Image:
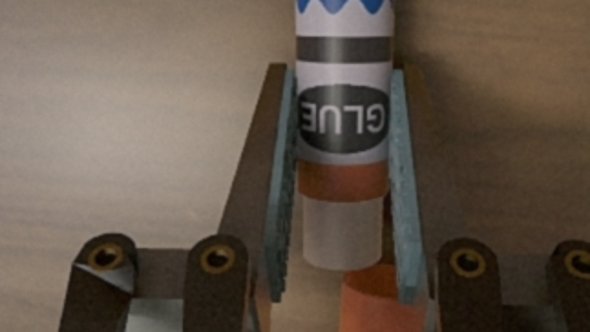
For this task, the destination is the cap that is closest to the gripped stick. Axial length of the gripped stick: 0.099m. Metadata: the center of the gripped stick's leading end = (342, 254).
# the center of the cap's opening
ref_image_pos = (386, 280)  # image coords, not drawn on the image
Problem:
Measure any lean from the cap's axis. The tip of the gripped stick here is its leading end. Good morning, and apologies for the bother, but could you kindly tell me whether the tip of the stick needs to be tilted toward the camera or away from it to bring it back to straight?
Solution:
Toward
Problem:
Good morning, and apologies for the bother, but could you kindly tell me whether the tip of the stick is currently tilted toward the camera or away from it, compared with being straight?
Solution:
Away
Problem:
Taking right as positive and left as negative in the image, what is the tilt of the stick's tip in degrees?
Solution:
4°
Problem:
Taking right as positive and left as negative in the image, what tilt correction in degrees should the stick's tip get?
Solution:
-4°
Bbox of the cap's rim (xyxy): [348, 265, 426, 298]
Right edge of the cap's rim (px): (426, 285)
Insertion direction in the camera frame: [-0.08, 0.98, 0.18]
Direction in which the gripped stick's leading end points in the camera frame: [-0.01, 0.97, 0.22]
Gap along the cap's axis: 7.2 mm
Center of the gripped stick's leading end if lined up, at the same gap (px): (389, 257)
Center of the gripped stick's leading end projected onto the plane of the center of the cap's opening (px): (340, 277)
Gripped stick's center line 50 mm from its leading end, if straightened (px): (356, 84)
